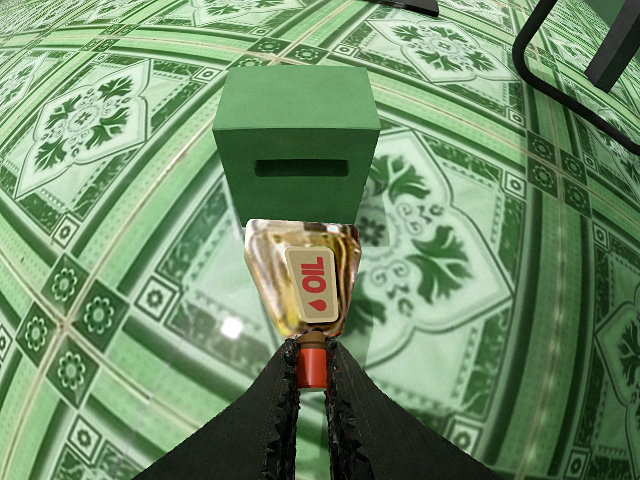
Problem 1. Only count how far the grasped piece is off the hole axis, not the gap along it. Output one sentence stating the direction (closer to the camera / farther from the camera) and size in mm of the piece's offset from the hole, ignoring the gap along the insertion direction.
The piece is 7.9 mm closer to the camera.
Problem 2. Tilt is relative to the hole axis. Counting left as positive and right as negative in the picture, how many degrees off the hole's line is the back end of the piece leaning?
-4°
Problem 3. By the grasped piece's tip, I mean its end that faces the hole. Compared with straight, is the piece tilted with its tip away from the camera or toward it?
It's tilted with its tip away from the camera.
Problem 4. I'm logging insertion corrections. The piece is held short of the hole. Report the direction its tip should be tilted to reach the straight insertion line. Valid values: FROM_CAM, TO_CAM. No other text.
TO_CAM
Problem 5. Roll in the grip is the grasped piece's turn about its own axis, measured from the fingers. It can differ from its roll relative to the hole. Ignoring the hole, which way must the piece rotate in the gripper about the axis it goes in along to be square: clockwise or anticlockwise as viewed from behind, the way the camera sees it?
anticlockwise
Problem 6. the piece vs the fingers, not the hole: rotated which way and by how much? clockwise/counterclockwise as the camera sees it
clockwise, 12°
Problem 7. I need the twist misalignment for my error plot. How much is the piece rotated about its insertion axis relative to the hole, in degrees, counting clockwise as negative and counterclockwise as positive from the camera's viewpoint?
-11°
